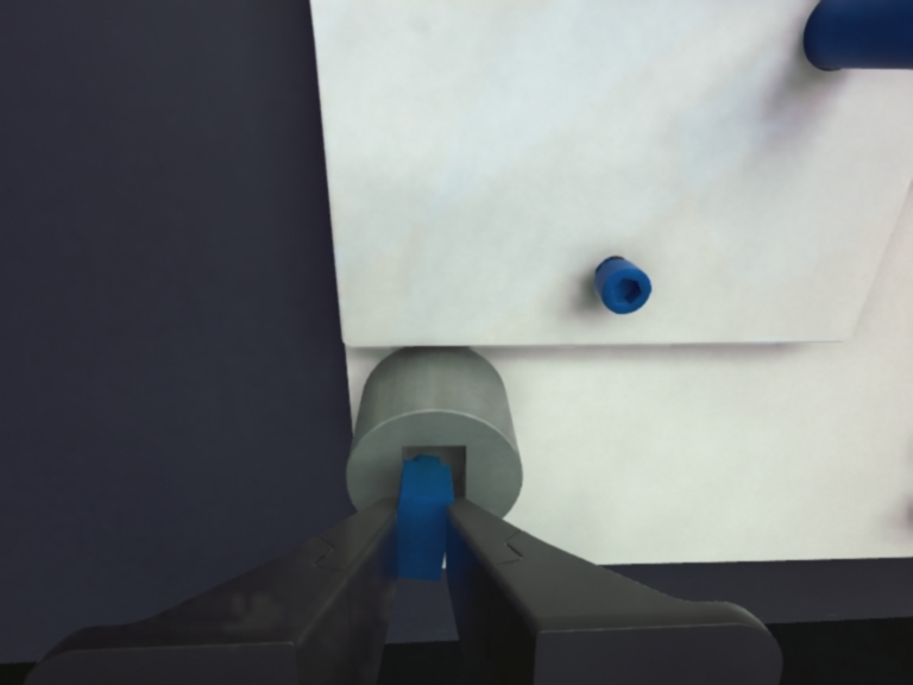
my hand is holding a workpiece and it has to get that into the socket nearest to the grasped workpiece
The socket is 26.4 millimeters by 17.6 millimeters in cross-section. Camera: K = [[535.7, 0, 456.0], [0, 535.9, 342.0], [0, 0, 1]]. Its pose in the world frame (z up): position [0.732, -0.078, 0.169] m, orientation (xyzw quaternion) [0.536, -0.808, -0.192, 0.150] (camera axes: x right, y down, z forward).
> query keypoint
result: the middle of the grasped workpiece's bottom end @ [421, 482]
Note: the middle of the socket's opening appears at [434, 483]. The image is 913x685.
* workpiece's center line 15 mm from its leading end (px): [421, 512]
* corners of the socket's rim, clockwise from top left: [401, 446], [466, 445], [465, 516], [405, 518]
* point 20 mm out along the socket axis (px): [434, 539]
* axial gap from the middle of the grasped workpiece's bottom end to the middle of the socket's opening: 3 mm
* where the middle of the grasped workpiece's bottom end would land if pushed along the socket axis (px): [421, 476]
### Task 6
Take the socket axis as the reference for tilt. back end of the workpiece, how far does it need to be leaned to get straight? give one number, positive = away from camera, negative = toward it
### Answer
+15°
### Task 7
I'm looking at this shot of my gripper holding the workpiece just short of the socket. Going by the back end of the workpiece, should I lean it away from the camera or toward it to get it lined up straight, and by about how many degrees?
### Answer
Away from the camera, 15°
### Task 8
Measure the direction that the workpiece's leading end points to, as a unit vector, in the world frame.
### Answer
[-0.23, 0.12, -0.97]
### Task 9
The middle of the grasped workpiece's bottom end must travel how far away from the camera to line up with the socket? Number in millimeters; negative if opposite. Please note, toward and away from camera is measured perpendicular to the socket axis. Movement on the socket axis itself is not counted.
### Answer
3
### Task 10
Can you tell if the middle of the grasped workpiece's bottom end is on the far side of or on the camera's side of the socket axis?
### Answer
camera's side
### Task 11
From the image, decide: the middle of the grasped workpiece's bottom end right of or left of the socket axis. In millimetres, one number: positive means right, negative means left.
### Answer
-4
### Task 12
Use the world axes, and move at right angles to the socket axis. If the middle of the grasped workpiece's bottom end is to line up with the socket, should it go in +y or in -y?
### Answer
-y
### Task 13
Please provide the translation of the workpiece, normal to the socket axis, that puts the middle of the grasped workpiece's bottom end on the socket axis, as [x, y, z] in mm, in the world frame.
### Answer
[-3.8, -2.4, 0.0]
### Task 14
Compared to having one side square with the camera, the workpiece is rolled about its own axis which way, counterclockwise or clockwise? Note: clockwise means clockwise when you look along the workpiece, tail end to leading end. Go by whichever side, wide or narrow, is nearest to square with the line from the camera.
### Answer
clockwise
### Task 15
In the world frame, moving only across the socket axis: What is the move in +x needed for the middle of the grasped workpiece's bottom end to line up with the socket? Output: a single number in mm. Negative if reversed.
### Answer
-4
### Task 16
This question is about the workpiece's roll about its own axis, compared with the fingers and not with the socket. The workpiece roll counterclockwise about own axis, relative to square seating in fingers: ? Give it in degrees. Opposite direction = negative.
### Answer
-9
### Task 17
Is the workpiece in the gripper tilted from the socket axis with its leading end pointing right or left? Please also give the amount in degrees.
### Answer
1° left
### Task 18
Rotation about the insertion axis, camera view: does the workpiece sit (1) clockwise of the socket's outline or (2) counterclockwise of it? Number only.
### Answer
1
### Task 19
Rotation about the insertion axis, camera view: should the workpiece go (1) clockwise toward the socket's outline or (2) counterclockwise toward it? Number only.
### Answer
2
